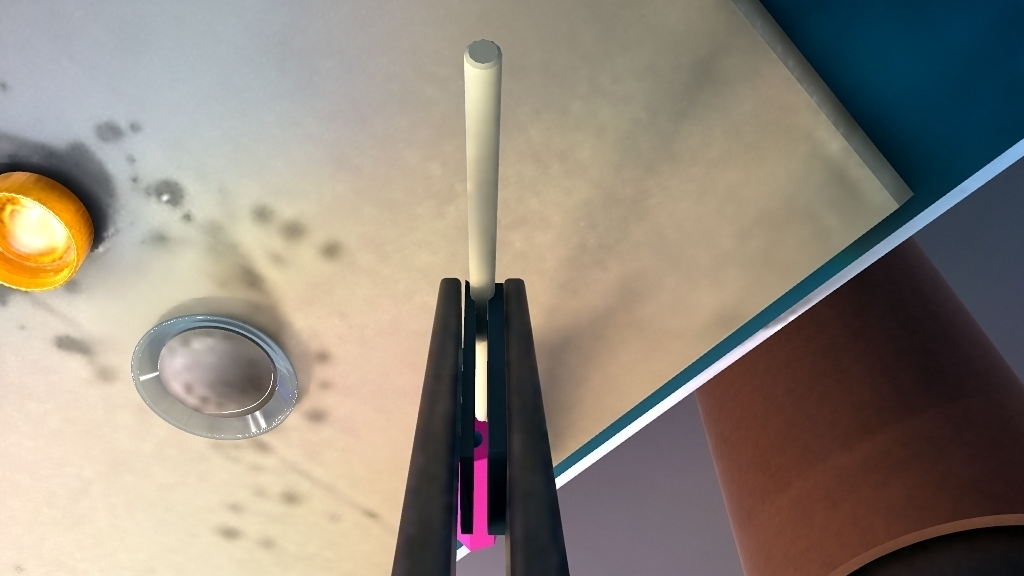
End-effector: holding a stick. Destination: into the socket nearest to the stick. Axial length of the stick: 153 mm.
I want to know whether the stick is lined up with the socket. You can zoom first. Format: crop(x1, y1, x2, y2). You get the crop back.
crop(410, 350, 540, 480)
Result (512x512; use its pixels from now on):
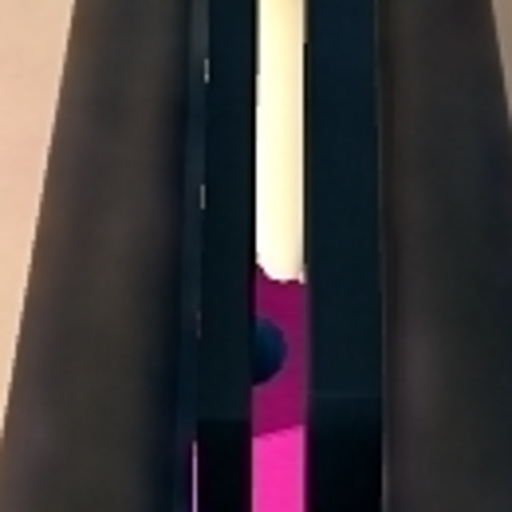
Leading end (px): (283, 259)
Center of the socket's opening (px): (246, 351)
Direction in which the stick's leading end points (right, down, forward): [-0.03, 0.41, 0.91]
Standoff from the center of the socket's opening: 9.1 mm
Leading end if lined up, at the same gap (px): (242, 286)
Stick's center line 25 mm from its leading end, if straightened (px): (276, 58)

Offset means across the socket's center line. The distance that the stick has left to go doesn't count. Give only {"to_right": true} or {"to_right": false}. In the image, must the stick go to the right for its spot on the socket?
{"to_right": false}

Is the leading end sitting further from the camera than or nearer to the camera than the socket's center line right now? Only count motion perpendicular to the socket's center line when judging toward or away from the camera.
Further

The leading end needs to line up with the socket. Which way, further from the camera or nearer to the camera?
Nearer

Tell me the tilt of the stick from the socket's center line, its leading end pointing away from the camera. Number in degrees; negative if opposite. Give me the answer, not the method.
15

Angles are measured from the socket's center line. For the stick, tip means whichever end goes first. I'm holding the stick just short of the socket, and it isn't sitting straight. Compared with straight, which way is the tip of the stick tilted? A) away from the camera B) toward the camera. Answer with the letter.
A
